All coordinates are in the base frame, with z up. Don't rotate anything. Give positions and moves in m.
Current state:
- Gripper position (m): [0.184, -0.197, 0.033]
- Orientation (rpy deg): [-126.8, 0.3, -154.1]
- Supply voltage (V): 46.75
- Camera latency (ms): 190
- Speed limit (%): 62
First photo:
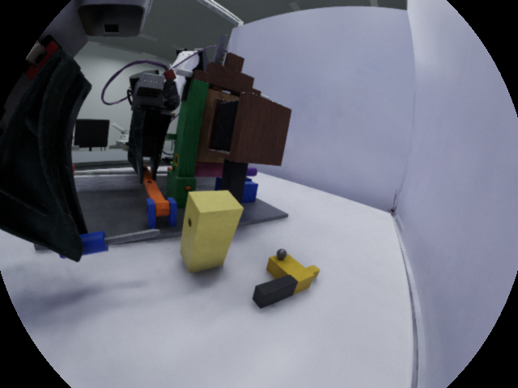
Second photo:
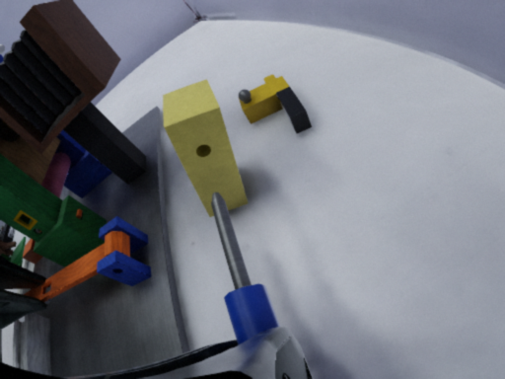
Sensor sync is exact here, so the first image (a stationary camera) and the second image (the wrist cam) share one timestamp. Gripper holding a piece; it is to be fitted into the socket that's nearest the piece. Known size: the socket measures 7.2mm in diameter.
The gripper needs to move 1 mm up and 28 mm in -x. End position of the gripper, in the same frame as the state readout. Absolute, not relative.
[0.156, -0.197, 0.034]
